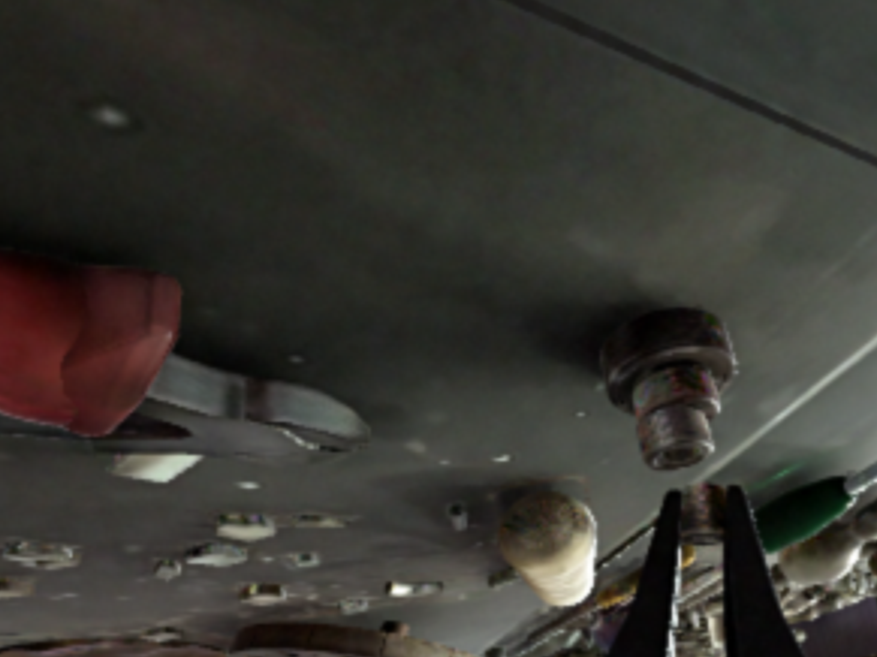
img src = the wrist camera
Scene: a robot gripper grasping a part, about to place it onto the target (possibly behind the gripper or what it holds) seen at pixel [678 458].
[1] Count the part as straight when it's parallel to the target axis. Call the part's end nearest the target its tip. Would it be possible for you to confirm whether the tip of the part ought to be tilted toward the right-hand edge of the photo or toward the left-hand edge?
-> It ought to be tilted toward the left-hand edge.

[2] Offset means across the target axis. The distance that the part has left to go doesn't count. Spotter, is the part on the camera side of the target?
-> No

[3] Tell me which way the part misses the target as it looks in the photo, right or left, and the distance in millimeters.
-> Right, 3.9 millimeters
